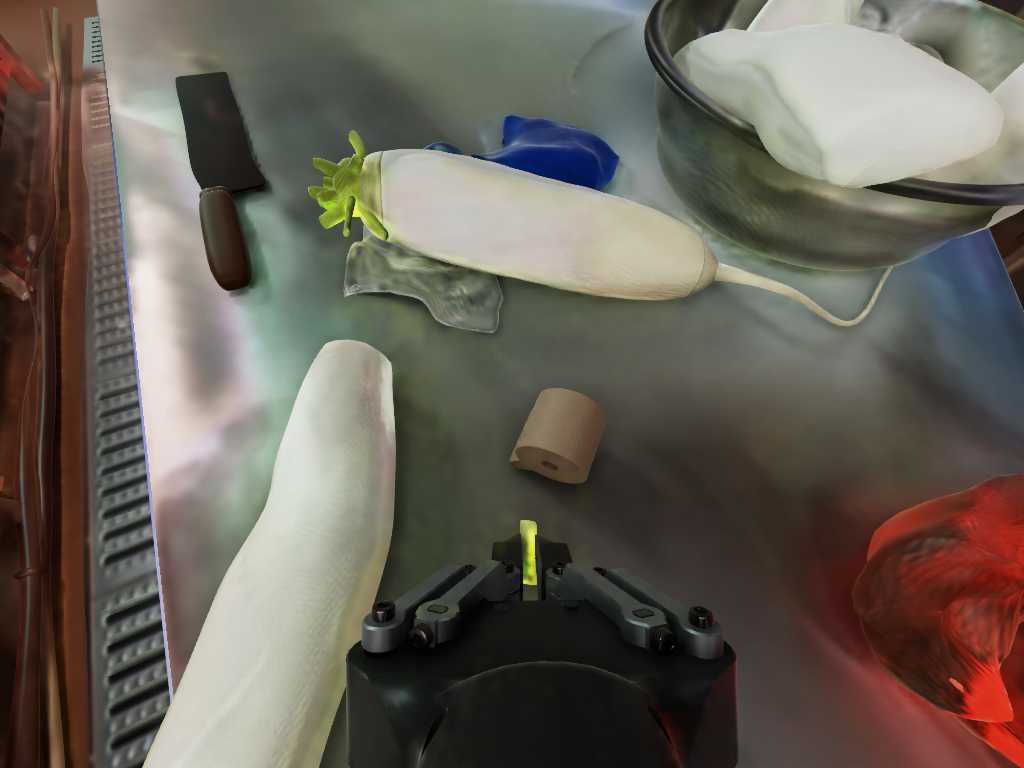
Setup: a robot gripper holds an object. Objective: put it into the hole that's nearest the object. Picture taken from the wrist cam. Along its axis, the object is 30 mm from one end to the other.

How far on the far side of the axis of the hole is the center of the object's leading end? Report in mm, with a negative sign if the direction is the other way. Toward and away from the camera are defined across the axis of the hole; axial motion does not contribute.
-3.0
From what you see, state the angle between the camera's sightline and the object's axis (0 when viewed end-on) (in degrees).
78 degrees
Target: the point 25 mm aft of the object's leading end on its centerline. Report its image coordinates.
(528, 573)
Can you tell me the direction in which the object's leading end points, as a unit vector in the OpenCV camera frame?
[0.01, -0.87, 0.49]
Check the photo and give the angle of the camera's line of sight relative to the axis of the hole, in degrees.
70 degrees
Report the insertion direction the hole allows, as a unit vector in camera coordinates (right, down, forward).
[0.39, -0.80, 0.46]
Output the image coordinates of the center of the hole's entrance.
(549, 465)
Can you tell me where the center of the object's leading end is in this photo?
(527, 520)
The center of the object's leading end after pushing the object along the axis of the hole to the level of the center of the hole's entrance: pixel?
(549, 463)
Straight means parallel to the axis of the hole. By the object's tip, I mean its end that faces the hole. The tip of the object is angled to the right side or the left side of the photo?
It is angled to the left side.
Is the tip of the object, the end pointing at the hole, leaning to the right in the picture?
No
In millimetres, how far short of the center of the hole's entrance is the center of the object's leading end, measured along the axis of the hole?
32.2 mm
